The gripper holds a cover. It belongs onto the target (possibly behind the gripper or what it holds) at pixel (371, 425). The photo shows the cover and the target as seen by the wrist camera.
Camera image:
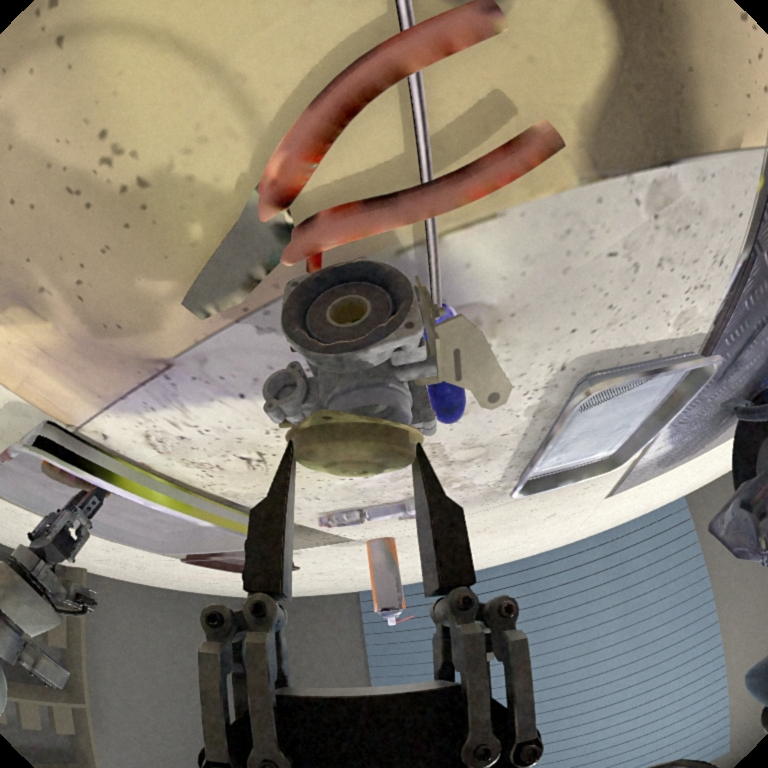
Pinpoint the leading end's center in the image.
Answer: (354, 441)

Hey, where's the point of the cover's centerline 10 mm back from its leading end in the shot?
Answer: (354, 466)

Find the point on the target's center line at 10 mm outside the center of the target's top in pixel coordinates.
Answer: (374, 447)

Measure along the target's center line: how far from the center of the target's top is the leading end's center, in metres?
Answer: 0.0095 m

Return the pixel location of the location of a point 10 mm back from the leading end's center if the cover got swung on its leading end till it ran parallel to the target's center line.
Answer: (357, 465)

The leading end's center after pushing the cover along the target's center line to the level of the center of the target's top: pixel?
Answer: (352, 419)

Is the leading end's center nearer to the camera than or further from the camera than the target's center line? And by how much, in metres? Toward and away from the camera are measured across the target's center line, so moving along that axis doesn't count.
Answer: 0.0066 m nearer

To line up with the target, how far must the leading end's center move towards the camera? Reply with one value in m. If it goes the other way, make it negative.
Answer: -0.0066

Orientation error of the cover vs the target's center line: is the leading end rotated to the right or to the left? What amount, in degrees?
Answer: 6 deg right

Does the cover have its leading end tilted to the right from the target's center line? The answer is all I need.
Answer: Yes

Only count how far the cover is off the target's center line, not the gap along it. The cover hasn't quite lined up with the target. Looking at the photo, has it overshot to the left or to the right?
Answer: It has overshot to the left.

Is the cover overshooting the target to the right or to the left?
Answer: left

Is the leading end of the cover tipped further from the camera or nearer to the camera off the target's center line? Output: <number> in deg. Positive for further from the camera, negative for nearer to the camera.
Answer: -10

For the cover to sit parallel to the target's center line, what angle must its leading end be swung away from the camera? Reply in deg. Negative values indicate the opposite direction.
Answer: 10

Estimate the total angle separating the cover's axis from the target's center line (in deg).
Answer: 11
